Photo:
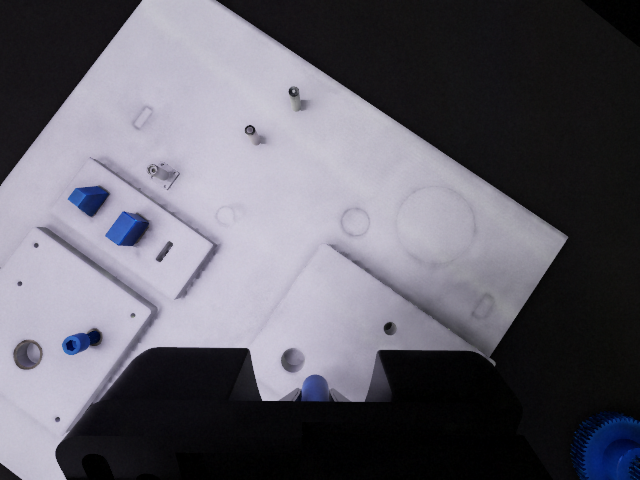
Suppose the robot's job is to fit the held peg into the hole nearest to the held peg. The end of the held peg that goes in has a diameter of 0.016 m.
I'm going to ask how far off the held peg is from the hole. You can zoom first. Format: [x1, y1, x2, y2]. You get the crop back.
[250, 330, 370, 450]
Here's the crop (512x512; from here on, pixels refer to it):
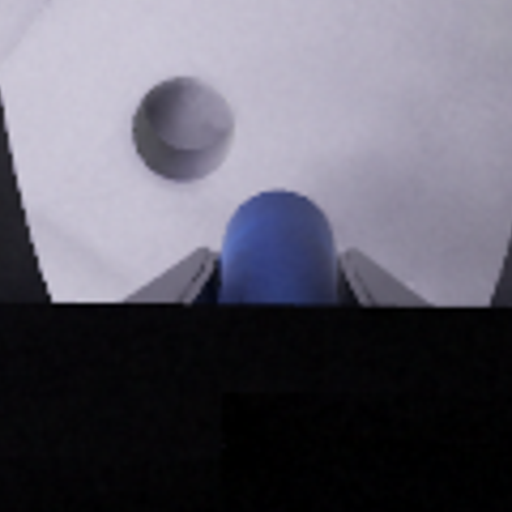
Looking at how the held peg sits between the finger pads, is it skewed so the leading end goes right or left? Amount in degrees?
0°
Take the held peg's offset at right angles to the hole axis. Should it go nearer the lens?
Yes
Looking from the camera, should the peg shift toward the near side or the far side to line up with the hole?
Near side
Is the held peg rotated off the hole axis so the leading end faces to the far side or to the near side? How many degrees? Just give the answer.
far side, 6°
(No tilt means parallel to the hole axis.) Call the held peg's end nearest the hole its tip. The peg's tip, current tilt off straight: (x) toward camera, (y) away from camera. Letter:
y
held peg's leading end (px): (278, 248)
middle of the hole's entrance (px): (184, 129)
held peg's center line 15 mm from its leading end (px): (277, 291)
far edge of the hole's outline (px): (176, 181)
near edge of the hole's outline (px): (191, 78)
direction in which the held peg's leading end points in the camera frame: [-0.01, 0.15, 0.99]
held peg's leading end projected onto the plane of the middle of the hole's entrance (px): (282, 164)
